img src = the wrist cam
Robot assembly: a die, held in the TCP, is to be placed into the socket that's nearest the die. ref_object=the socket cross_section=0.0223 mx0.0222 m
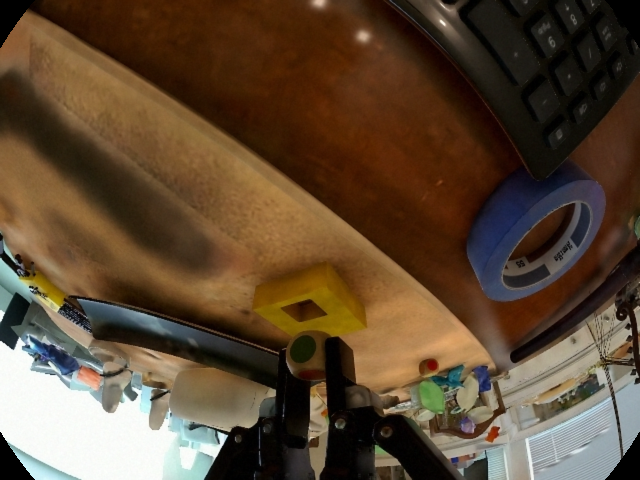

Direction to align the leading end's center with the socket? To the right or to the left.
Left
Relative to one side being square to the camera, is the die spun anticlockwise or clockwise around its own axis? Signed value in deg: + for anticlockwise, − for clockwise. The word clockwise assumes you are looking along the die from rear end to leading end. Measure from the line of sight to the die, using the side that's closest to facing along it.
29.4
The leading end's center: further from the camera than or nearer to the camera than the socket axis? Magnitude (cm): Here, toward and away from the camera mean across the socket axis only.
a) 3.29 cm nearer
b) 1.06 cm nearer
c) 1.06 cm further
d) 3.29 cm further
b
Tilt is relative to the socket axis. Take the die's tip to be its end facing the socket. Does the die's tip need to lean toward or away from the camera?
It needs to lean toward the camera.
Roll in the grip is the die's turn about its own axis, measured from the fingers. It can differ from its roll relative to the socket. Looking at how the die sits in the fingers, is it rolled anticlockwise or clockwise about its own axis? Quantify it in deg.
Clockwise, 0.7°
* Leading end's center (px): (313, 338)
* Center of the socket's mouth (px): (304, 311)
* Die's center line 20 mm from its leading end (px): (312, 373)
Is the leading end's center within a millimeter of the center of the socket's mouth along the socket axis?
No
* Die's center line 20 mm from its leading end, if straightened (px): (313, 373)
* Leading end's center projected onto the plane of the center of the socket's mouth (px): (313, 302)
